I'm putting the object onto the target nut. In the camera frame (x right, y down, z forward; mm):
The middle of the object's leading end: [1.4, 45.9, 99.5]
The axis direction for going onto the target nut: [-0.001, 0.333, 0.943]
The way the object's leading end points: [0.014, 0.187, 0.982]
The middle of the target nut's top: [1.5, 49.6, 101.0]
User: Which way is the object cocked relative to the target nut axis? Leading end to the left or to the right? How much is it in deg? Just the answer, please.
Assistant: 0.9 deg right

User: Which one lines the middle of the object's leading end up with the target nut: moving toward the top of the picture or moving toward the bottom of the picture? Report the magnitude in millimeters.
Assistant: 3 mm down

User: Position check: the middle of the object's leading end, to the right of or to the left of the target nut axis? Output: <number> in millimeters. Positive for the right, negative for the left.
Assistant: 0

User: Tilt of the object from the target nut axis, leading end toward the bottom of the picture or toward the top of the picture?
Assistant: up
